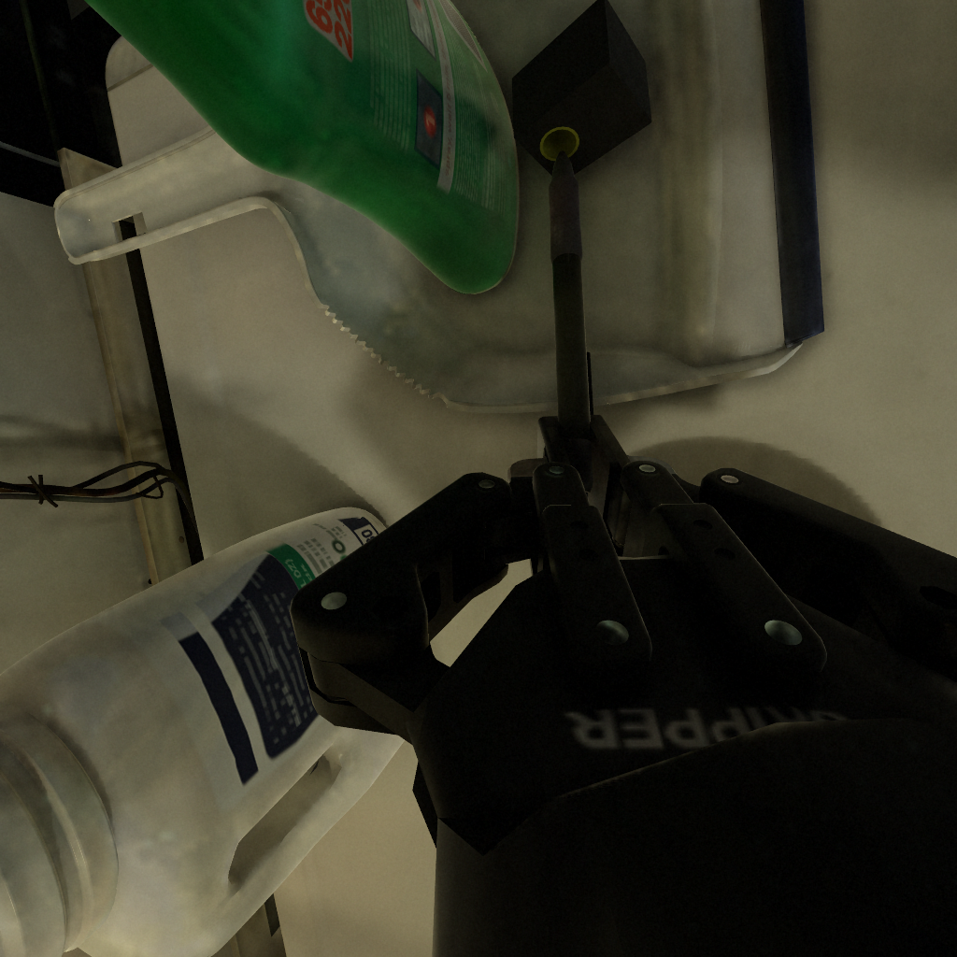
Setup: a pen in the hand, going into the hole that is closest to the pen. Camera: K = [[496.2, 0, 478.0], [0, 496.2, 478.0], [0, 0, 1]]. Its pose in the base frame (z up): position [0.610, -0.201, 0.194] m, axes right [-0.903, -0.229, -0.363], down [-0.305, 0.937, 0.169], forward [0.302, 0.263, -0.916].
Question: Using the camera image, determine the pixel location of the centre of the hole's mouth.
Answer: [559, 144]
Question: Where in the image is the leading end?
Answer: [561, 153]
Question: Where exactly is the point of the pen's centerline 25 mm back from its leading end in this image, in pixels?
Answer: [564, 208]
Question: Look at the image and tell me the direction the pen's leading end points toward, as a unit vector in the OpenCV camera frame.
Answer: [0.01, -0.97, 0.26]
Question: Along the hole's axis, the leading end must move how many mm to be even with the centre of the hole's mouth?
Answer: 2 mm
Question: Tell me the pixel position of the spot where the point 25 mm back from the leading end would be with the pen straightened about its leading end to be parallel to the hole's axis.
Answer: [565, 210]
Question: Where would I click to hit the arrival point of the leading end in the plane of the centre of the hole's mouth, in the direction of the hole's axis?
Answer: [561, 149]
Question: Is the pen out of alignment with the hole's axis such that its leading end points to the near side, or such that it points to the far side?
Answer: Far side
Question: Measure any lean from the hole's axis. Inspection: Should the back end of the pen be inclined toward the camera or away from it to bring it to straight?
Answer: The back end should be inclined 2° away from the camera.
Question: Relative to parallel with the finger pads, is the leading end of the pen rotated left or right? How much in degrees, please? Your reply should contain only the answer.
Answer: 1° right
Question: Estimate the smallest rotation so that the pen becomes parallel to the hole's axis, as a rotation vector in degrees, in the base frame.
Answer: [-2, -1, 0]
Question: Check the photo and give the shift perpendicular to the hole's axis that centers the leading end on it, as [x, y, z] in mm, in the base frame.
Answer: [0.6, -0.8, 2.4]
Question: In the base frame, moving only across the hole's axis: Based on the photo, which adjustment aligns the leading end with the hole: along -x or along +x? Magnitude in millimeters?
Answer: 1 mm +x
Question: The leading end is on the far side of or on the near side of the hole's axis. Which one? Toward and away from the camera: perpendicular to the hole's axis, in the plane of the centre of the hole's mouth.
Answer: Far side
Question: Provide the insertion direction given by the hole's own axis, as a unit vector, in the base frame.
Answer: [0.38, -0.85, -0.37]
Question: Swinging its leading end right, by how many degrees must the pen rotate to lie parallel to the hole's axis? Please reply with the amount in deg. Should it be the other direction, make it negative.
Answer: -1
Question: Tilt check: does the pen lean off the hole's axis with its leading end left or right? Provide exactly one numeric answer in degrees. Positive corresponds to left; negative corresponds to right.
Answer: -1
